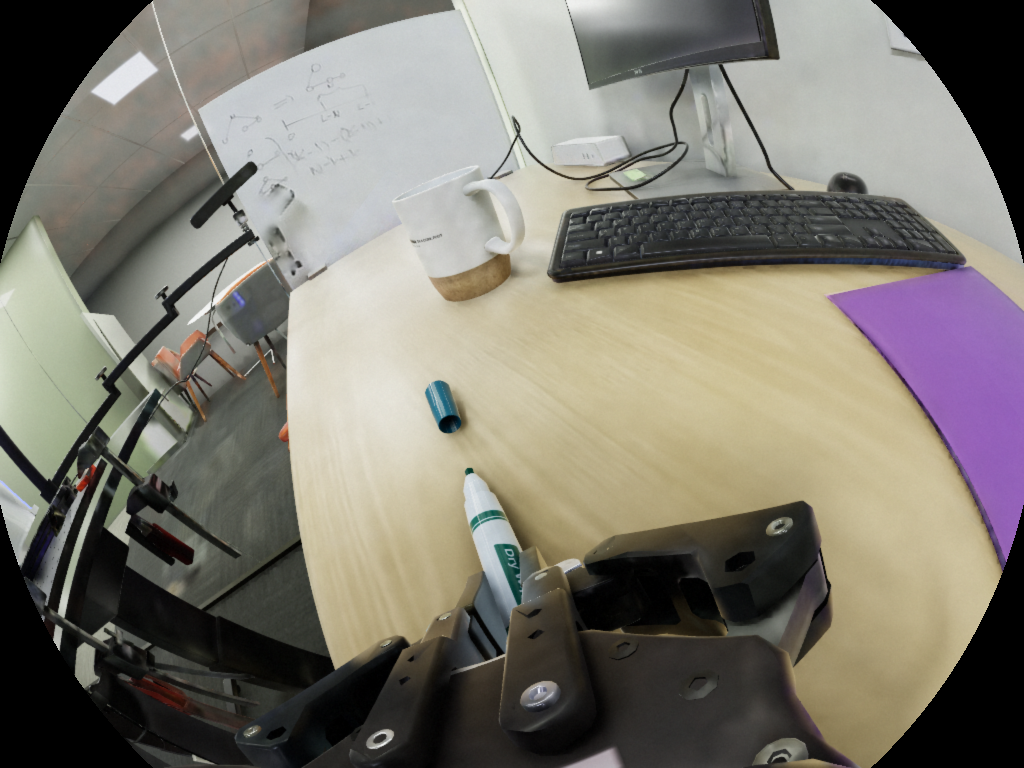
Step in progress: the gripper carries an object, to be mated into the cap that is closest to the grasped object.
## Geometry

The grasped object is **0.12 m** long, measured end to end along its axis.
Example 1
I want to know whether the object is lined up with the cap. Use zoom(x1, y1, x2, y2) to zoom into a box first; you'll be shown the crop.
zoom(410, 390, 540, 520)
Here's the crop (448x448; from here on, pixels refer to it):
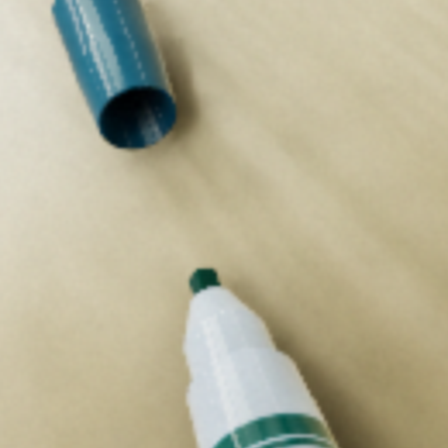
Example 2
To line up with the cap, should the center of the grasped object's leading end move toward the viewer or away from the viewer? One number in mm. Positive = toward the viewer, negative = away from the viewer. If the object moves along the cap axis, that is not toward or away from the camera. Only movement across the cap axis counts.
4
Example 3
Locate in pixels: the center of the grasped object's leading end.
(198, 273)
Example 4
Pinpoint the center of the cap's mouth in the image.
(137, 118)
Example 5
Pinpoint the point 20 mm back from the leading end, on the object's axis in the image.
(232, 367)
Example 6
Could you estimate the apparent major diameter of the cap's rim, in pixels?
76
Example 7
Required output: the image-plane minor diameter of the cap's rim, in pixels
59
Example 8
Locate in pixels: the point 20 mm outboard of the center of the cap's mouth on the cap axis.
(167, 195)
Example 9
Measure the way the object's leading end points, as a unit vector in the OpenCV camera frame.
[-0.33, -0.49, 0.81]
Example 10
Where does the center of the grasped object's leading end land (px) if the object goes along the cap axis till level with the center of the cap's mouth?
(144, 135)
